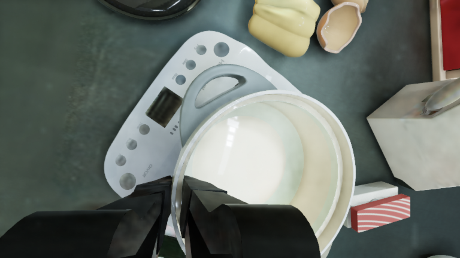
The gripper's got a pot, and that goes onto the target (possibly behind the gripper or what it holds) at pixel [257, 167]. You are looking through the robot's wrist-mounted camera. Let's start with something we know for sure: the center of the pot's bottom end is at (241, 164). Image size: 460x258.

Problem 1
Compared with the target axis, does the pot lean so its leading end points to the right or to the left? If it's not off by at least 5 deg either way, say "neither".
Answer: neither
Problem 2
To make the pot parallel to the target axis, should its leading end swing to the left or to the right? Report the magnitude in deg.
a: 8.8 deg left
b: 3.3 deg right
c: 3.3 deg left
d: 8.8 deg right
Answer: b
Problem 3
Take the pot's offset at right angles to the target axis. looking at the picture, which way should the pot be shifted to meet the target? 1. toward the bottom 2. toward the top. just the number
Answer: 1
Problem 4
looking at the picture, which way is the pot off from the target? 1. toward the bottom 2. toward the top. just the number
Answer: 2
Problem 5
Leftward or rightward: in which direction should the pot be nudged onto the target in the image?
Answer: Rightward
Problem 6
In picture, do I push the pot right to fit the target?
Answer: Yes
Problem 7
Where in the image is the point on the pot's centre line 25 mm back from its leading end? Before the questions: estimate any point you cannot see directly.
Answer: (254, 174)
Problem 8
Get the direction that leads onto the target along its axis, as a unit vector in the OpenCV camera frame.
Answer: [-0.25, -0.09, 0.97]
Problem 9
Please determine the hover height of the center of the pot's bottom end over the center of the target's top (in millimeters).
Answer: 4.2
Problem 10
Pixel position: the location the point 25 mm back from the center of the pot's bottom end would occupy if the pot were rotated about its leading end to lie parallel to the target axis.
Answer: (252, 174)
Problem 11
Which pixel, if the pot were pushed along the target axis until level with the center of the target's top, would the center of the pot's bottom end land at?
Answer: (239, 163)
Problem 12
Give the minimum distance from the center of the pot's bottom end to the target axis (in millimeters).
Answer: 16.6
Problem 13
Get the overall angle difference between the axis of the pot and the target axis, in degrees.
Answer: 3.6
